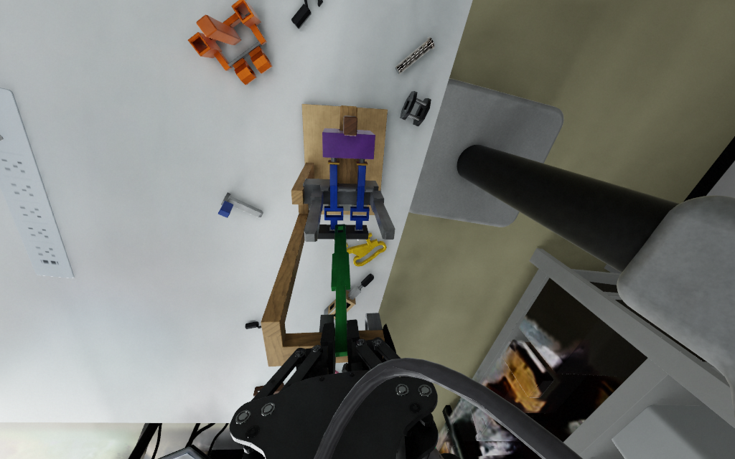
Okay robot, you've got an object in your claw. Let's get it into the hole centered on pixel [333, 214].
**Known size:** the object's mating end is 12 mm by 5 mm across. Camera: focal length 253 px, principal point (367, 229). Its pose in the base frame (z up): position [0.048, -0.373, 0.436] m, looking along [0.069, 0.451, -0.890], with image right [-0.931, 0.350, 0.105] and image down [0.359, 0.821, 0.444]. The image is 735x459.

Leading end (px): (340, 224)
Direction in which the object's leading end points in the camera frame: [-0.09, -0.53, 0.84]
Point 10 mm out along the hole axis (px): (333, 217)
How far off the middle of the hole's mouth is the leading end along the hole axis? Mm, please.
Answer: Unclear at this size: roughly 0 to 9 mm. A closer look would help.
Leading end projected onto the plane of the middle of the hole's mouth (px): (340, 223)
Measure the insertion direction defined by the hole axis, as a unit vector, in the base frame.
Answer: [0.00, 0.00, -1.00]
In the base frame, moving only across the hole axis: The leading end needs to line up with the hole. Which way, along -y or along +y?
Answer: -y
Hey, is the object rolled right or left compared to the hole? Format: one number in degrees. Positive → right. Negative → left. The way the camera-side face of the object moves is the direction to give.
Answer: -6
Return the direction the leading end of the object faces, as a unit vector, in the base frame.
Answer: [-0.05, -0.09, -0.99]
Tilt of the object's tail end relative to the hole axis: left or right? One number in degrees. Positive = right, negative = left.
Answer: 0
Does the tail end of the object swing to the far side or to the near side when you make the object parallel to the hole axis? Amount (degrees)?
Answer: Near side, 6°
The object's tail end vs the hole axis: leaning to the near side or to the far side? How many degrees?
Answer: Far side, 6°
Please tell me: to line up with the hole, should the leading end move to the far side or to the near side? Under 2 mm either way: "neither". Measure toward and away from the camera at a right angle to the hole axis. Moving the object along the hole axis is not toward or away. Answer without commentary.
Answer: Near side
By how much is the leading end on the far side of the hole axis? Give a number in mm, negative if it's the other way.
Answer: 11.7
